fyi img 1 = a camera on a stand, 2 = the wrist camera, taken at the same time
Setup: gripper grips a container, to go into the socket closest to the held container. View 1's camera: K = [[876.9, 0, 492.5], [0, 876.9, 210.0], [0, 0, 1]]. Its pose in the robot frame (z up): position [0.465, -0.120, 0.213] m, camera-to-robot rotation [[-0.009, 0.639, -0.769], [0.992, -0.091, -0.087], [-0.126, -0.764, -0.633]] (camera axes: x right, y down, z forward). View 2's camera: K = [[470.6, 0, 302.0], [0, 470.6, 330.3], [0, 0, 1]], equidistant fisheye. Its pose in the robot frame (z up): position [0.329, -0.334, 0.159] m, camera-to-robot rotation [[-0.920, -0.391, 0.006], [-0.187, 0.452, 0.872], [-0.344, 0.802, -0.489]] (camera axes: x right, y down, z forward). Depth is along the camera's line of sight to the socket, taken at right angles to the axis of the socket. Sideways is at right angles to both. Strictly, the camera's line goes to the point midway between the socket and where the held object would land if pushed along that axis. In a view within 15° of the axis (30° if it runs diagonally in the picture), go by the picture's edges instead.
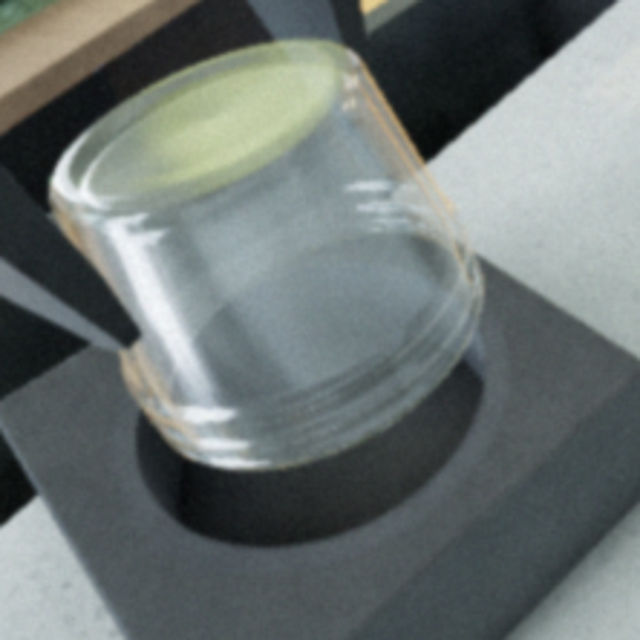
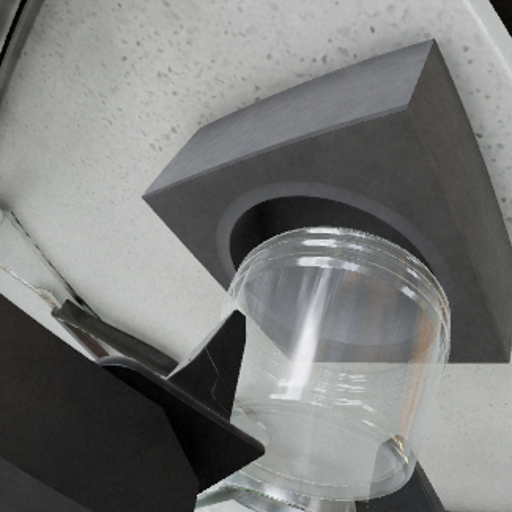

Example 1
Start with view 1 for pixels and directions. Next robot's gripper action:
Swing the container's tail end 6° to the right and 8° nearer to the camera, pivoting on its leading end. Shift the container 6.4 mm to the left and 6.2 mm nearer to the camera. Then push it straight in.
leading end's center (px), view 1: [322, 334]
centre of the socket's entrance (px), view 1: [312, 383]
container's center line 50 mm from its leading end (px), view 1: [232, 166]
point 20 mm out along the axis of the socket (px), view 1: [289, 328]
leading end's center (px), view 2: [340, 311]
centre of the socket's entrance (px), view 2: [329, 281]
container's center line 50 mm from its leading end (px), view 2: [312, 424]
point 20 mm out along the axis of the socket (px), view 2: [312, 322]
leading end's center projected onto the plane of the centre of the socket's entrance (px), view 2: [346, 294]
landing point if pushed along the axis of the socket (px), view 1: [330, 356]
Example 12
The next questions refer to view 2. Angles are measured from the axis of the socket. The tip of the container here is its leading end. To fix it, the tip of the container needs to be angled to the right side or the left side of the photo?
It needs to be angled to the right side.
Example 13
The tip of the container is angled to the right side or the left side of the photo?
It is angled to the left side.
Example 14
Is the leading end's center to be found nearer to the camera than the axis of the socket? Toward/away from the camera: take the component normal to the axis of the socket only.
no
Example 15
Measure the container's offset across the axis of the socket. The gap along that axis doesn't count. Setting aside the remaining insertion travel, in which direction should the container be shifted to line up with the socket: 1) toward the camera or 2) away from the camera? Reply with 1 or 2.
1
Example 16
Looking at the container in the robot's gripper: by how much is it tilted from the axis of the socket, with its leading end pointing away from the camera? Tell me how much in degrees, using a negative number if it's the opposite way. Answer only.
9
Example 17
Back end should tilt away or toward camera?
away
